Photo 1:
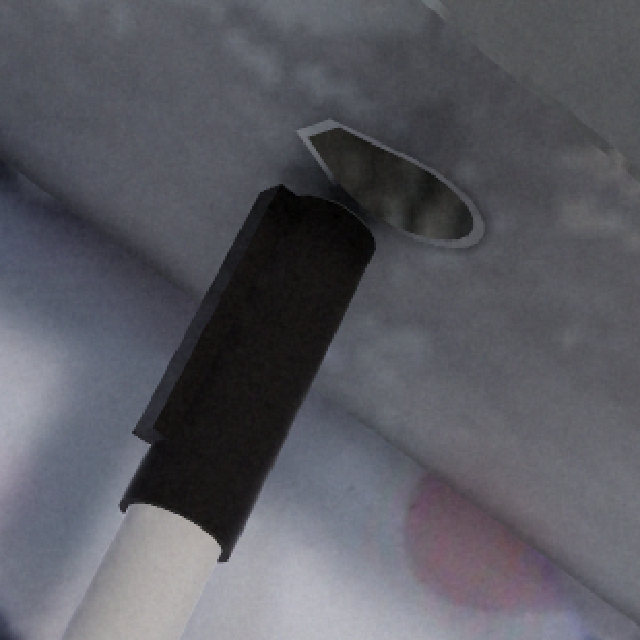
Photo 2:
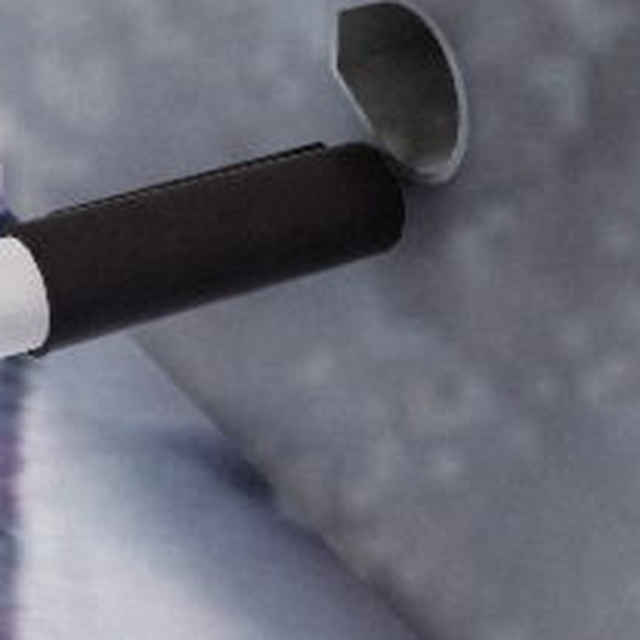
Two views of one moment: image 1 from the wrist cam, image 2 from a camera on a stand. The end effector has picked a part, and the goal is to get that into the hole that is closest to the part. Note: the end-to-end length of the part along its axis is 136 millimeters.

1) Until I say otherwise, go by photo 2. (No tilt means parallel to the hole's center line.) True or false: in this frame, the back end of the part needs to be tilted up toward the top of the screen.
False
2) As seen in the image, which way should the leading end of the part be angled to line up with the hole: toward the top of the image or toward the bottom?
top
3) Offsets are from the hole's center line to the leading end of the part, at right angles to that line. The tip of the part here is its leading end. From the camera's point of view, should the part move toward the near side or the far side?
Toward the near side.
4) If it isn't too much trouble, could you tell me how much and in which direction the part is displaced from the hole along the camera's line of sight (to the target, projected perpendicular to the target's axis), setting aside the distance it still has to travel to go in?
6.8 mm away from the camera
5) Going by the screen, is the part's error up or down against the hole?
The error is down on the screen.
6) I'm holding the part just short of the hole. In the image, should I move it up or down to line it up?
up
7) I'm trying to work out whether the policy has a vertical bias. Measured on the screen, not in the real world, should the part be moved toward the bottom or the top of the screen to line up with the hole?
Top
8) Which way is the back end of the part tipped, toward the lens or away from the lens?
Toward the lens
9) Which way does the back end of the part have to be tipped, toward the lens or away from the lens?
Away from the lens
